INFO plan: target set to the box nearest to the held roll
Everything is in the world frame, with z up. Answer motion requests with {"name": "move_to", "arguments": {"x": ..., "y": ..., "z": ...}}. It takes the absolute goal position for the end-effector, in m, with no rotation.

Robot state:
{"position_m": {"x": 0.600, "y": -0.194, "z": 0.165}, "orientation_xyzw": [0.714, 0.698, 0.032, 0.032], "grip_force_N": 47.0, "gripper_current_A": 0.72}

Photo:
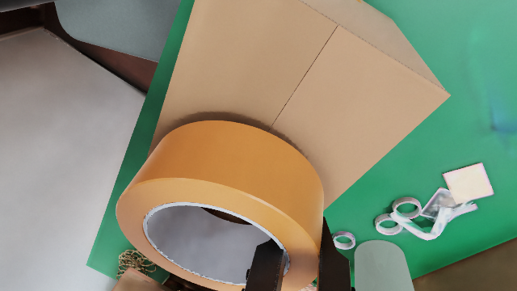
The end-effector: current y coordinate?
-0.194
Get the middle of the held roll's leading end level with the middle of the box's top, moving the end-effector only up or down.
{"name": "move_to", "arguments": {"x": 0.600, "y": -0.194, "z": 0.157}}
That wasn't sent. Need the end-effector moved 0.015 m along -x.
{"name": "move_to", "arguments": {"x": 0.585, "y": -0.194, "z": 0.165}}
